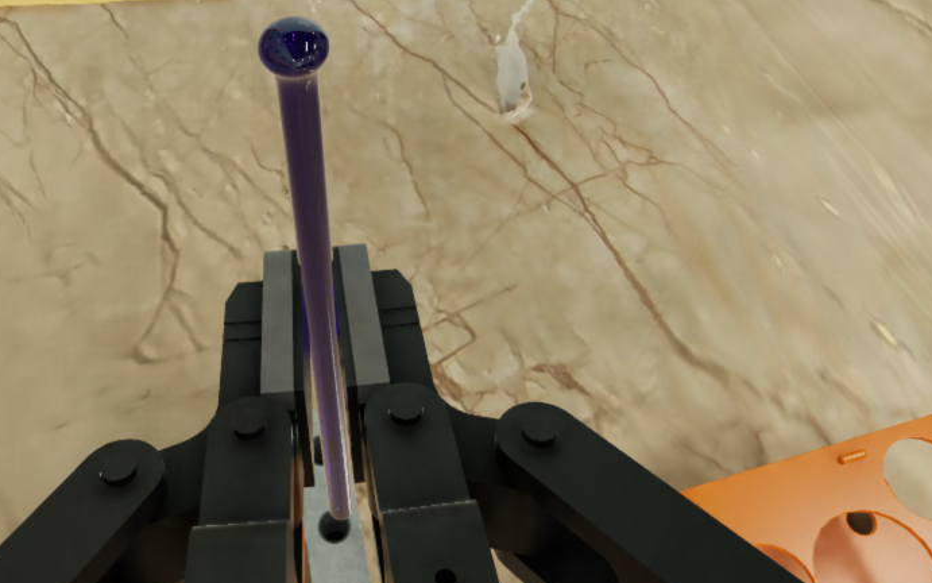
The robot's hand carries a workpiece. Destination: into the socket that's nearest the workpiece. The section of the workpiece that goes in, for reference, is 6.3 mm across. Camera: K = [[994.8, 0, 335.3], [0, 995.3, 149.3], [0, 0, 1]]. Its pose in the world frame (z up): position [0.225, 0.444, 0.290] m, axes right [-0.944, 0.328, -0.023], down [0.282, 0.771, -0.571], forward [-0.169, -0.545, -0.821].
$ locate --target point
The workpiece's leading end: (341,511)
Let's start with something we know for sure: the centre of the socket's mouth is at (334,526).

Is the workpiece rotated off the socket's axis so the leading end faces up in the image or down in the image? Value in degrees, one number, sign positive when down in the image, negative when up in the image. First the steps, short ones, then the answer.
Leading end at (341,511)
50 mm back along its center line: (331,418)
If it were straight, that would be at (337,448)
The difference has a component of 30.9 px up in the image
At about 4.52 px/mm, that's 30.9 / 4.52 = 6.8 mm
Its rear end leans asin(6.8 / 50) = 8° that way, so its leading end points down in the image
Answer: +8
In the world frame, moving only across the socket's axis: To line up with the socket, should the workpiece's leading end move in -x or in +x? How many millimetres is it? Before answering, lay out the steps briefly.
Move right ≈ -2.2 mm, along [-0.94, 0.33, 0.00]
Move down in the image ≈ 0.4 mm, along [0.33, 0.94, 0.00]
x: -2.2 × -0.94 + 0.4 × 0.33 = 2.2 mm
Answer: +x, 2.2 mm
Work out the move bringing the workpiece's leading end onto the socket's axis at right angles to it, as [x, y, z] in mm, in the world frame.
[2.2, -0.3, 0.0]
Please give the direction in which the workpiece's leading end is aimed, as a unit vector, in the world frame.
[0.02, 0.14, -0.99]
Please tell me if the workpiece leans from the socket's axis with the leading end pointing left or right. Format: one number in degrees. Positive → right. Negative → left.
+1
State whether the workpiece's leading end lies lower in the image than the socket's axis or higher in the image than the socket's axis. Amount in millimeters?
Higher, 0.4 mm
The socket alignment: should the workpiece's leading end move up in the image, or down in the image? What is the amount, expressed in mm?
Down, 0.4 mm
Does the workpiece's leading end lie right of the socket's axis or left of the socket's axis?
Right
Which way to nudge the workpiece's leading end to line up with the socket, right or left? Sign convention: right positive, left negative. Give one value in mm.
-2.2
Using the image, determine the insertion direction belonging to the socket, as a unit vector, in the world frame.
[0.00, 0.00, -1.00]
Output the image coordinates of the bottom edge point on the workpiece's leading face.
(341,522)
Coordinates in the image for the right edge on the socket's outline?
(348,526)
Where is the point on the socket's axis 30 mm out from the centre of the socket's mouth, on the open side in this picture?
(331,494)
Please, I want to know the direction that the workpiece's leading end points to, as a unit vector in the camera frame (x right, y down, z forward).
[0.05, 0.68, 0.73]
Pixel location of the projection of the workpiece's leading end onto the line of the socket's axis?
(333,513)
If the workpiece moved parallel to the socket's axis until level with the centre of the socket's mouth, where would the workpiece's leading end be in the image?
(342,524)
